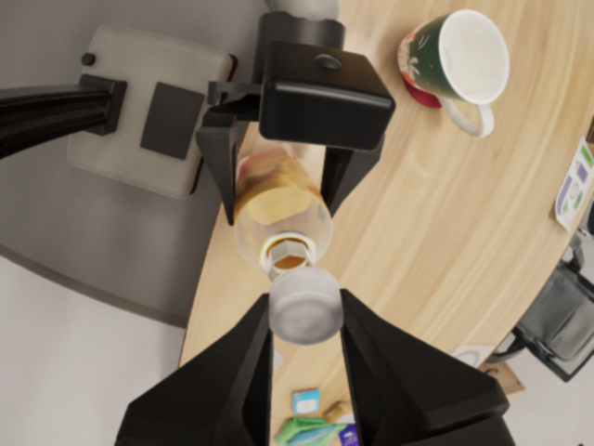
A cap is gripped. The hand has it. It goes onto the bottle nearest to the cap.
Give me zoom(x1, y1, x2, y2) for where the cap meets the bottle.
zoom(220, 220, 350, 350)
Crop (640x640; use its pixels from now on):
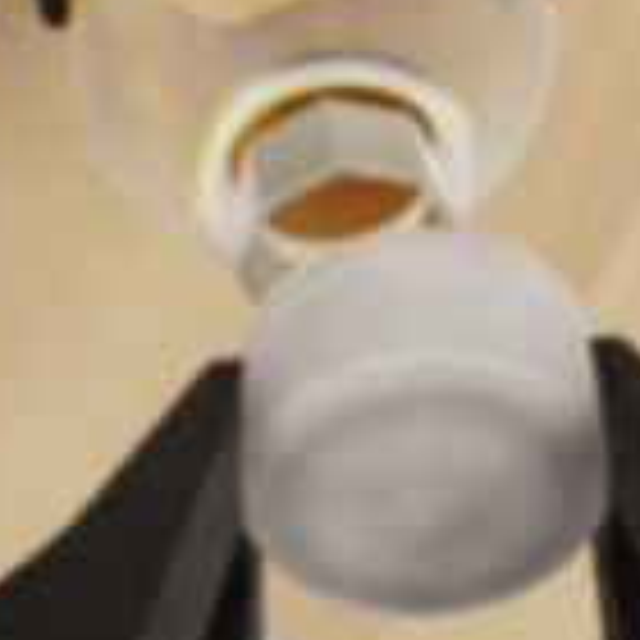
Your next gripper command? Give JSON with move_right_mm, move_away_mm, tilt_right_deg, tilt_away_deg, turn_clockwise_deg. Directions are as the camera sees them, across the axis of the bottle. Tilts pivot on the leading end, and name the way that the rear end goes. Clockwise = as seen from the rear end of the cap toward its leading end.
{"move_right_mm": -3.4, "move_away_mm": 4.7, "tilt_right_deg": 7, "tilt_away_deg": 1, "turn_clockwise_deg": 0}
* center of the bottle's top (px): (353,259)
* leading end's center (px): (417,372)
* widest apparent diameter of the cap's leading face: 354 px
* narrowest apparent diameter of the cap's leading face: 269 px
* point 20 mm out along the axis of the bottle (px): (380,387)
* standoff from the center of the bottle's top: 25 mm
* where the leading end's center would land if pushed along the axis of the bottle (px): (378,214)
